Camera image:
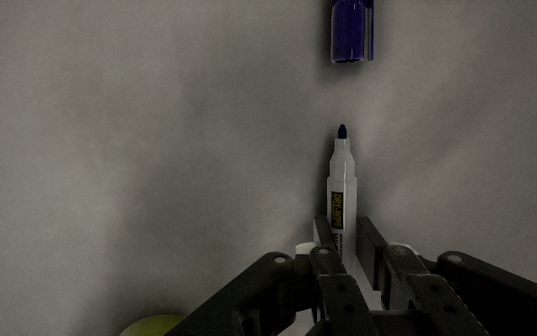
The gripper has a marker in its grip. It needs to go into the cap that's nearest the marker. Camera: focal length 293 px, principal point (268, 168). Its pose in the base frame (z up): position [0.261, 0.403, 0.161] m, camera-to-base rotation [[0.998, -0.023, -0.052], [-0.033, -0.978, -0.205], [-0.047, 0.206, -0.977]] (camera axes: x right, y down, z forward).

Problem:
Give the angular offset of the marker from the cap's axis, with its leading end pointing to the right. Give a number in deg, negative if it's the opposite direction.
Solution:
-1
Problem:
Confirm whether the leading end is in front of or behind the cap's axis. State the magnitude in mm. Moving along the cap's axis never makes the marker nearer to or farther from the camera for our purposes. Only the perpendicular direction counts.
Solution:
Unclear from this view: somewhere between 14.0 mm in front and 1.0 mm behind. I'd look again from closer, or from another side.
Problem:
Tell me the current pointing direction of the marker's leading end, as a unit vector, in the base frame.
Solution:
[-0.01, 1.00, -0.02]
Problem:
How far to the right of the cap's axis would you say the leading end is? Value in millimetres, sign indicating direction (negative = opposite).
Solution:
-1.8
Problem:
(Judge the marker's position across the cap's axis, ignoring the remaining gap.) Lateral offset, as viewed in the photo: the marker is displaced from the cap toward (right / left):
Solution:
Left
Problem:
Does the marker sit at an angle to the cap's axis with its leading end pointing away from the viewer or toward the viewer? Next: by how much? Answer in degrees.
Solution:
Away, 1 deg
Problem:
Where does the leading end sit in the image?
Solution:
(342, 123)
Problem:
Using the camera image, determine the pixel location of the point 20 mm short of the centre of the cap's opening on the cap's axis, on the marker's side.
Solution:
(346, 102)
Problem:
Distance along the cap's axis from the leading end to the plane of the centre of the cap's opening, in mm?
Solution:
30.6 mm
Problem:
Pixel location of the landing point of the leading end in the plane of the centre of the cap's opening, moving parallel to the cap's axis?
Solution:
(343, 60)
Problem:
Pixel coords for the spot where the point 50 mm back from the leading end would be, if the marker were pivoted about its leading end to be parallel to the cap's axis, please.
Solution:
(340, 216)
